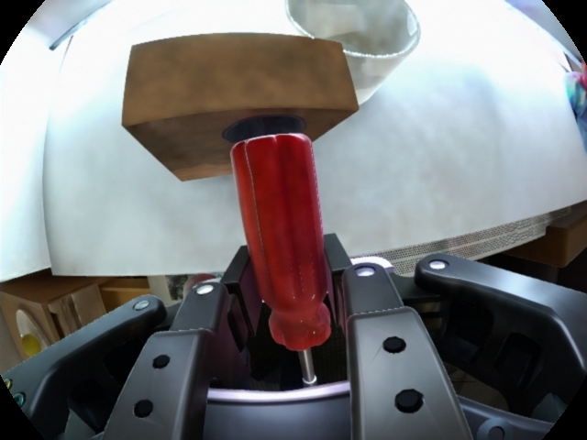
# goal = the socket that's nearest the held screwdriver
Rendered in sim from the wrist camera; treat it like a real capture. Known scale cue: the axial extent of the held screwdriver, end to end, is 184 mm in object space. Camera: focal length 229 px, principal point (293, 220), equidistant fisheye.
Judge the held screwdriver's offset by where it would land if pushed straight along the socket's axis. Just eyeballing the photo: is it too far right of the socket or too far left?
It's too far right.
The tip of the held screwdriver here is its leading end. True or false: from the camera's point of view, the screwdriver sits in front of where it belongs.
True
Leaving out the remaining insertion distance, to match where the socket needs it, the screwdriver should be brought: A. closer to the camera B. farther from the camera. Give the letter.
B
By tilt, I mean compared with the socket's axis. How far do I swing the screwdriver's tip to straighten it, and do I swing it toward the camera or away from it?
11°, away from the camera
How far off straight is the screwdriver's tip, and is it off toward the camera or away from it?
11°, toward the camera
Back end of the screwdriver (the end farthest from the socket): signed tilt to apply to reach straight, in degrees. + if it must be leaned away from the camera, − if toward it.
-11°
